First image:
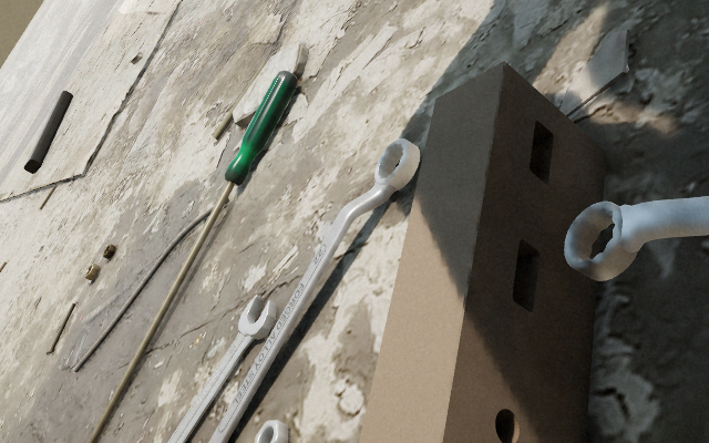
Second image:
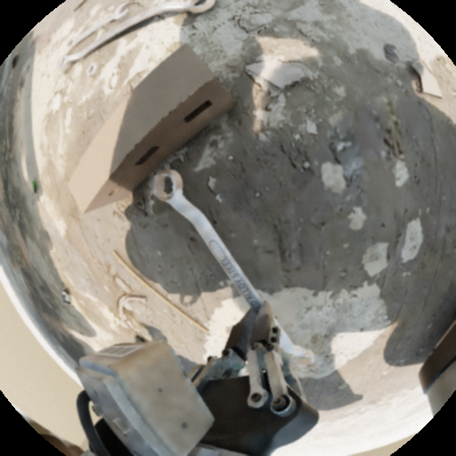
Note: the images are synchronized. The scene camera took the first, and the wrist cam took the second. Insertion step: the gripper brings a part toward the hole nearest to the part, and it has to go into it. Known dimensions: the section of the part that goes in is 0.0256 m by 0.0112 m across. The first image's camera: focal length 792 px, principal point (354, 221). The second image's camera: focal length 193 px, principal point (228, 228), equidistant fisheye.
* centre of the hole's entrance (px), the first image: (526, 275)
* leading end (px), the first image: (573, 254)
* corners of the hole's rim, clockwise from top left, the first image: (520, 237), (540, 252), (533, 314), (511, 299)
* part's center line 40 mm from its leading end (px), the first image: (671, 209)
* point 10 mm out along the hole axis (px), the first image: (548, 268)
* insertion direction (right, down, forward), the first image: [-0.64, 0.28, 0.72]
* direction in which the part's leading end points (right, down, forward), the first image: [-0.56, 0.38, 0.73]
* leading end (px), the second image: (159, 173)
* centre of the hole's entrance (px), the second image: (147, 155)
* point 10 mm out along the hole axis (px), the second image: (152, 164)
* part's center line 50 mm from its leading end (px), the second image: (191, 221)
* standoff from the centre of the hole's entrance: 20.9 mm
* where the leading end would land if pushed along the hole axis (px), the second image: (148, 154)
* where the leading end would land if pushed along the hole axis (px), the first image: (525, 268)

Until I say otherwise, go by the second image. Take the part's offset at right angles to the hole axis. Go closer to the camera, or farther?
Farther.

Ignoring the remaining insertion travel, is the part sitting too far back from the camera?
No.

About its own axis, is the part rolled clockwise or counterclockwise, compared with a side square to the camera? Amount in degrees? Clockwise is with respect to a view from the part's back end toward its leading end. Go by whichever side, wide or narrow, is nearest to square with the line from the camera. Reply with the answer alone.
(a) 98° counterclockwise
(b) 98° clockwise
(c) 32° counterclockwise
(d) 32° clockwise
c

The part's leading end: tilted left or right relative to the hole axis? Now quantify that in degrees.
0°

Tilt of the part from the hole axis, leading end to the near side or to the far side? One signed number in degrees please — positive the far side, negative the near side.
7
